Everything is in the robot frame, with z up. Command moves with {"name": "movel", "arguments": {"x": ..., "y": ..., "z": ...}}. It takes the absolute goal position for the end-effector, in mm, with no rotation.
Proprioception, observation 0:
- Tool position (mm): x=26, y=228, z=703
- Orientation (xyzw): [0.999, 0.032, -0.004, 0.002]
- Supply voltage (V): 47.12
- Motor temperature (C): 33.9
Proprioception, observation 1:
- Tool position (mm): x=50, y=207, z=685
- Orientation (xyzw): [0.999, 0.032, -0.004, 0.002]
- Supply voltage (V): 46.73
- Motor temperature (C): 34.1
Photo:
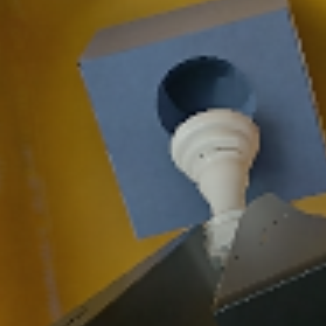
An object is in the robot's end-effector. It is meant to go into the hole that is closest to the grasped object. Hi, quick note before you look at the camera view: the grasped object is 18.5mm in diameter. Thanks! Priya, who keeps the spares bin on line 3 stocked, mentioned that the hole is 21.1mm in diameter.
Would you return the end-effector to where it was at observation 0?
{"name": "movel", "arguments": {"x": 26, "y": 228, "z": 703}}
